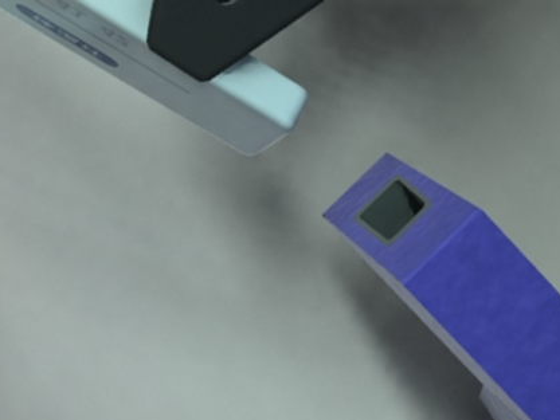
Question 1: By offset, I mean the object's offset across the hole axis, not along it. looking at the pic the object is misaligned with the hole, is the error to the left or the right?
to the left
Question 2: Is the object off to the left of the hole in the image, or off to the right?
It's off to the left.
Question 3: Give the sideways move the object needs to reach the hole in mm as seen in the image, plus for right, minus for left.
+4.8 mm
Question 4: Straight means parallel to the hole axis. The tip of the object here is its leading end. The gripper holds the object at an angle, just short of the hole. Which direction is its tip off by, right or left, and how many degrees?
Right, 14.8 degrees
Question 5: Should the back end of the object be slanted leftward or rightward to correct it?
It should be slanted rightward.
